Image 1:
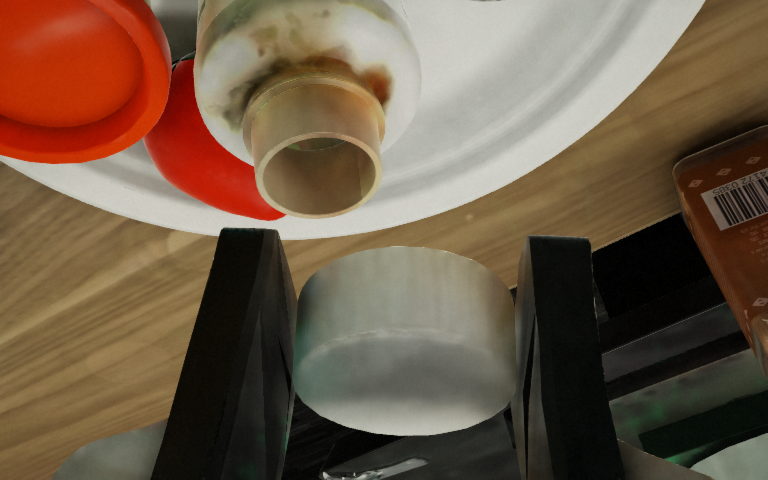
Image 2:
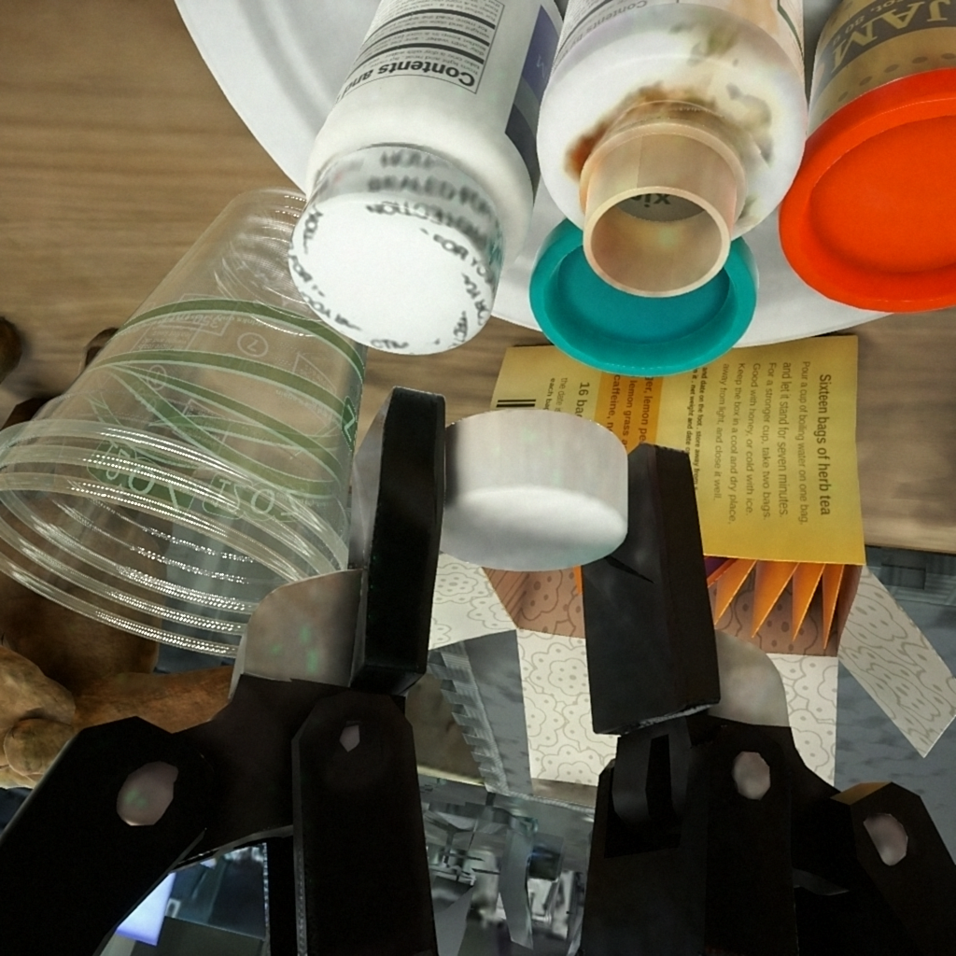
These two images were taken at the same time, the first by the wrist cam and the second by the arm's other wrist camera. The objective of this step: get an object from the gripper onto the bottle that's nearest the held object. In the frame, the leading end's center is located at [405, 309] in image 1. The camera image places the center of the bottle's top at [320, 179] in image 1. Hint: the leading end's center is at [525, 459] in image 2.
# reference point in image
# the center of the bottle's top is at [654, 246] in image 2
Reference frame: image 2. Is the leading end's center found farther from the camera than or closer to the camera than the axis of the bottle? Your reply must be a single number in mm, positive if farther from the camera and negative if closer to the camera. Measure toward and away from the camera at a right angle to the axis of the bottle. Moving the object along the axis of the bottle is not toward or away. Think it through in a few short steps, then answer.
Image 2: leading end at [525, 459], bottle at [654, 246]
Image 1: leading end at [405, 309], bottle at [320, 179]
Let g be the gap along the axis, d the offset away from image 2's camera, and s the offset to the right in image 2
s ≈ -12.9 mm
In image 2 it looks 29.0 mm out along the axis: 0.67 g + 0.74 d + 0.05 s = 29.0
In image 1 it looks 17.6 mm out along the axis: 0.73 g - 0.63 d + 0.27 s = 17.6
Solving: g = 35.6 mm, d = 7.8 mm
So: 7.8

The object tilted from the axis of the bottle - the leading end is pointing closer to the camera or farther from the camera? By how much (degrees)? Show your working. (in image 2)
Leading end at [525, 459]
10 mm back along its center line: [524, 526]
If it were straight, that would be at [512, 522]
The difference has a component of 2.8 px farther from the camera
At about 3.68 px/mm, that's 2.8 / 3.68 = 0.8 mm
Its back end leans asin(0.8 / 10) = 5° that way, so its leading end points closer to the camera
So: Closer, 5 deg

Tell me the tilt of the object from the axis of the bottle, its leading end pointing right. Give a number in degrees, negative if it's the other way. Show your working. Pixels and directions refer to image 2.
Leading end at [525, 459]
10 mm back along its center line: [524, 526]
If it were straight, that would be at [512, 522]
The difference has a component of 12.4 px right
At about 7.69 px/mm, that's 12.4 / 7.69 = 1.6 mm
Its back end leans asin(1.6 / 10) = 9° that way, so its leading end points left
So: -9

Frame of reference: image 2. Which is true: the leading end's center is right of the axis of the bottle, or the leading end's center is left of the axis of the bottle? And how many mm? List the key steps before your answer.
Leading end at [525, 459], bottle at [654, 246]
Gap along the axis ≈ 35.7 mm
Pushed straight on, it lands at [564, 273]
Its miss has a component of 84.9 px left
Scale that way ≈ 6.58 px/mm
Offset = 84.9 / 6.58 = 12.9 mm
So: Left, 12.9 mm
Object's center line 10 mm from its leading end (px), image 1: [404, 380]
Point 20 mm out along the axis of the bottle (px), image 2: [641, 348]
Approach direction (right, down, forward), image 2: [0.20, -0.83, 0.51]
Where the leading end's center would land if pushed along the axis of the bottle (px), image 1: [368, 119]
